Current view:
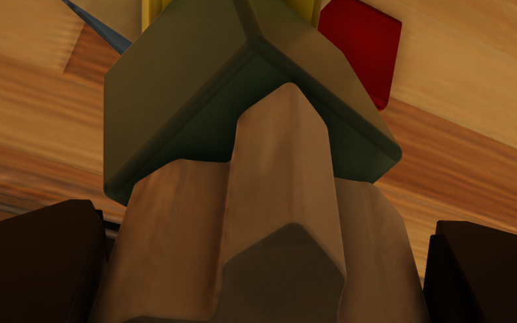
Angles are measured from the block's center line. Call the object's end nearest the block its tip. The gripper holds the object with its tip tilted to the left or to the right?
The tip is tilted to the right.

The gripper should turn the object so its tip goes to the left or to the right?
So the tip goes to the left.

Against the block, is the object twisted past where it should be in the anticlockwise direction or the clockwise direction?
clockwise

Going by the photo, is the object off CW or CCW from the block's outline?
It's off 9° CW.

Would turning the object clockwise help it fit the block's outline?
No.

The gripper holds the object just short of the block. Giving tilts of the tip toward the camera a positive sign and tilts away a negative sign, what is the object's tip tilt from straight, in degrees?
-9°

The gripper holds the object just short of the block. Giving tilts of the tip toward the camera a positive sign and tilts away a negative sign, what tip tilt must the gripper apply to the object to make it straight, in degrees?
+9°

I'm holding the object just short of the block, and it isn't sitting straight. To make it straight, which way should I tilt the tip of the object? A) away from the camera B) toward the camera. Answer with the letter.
B
